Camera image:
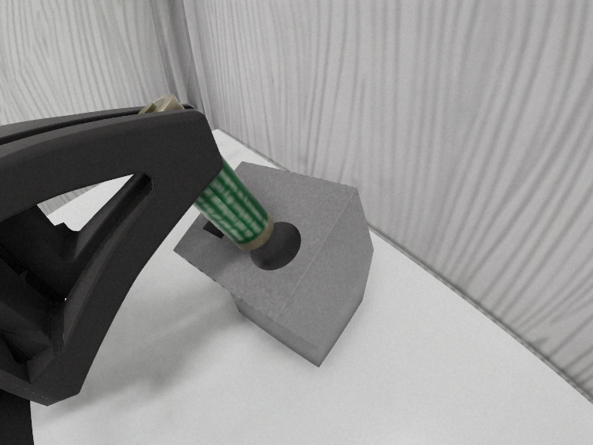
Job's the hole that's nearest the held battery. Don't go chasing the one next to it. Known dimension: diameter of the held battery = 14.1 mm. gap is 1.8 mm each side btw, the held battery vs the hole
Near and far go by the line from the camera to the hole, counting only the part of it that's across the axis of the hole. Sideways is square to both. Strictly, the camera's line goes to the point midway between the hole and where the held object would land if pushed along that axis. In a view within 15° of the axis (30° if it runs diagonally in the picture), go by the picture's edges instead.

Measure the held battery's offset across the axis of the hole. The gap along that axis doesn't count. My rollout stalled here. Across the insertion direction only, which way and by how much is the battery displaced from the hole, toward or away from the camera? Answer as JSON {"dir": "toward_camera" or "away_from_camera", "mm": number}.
{"dir": "away_from_camera", "mm": 5}

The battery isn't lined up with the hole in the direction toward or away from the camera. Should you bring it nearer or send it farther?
Nearer

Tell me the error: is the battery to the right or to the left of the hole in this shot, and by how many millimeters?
To the left, 2 millimeters

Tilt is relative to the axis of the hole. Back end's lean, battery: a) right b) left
b
